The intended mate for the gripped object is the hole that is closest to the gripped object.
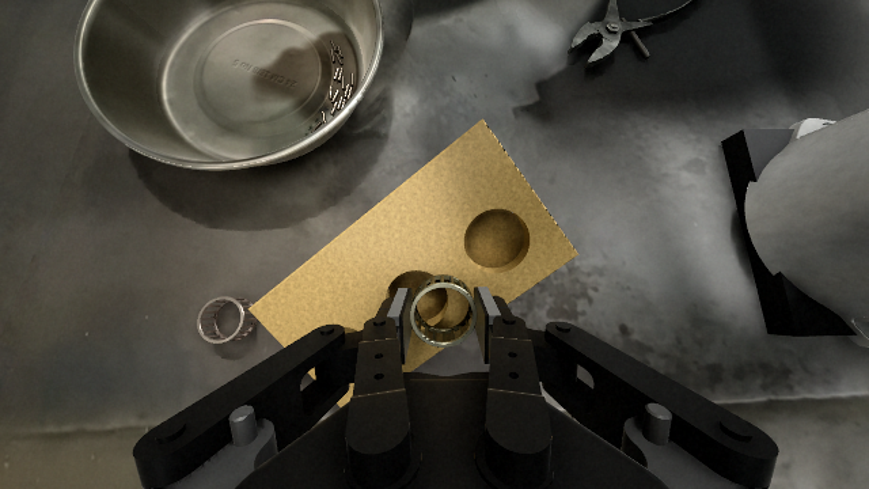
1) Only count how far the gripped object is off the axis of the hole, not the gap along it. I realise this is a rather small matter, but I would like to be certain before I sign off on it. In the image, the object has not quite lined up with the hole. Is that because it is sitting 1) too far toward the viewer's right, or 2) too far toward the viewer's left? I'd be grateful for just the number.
1
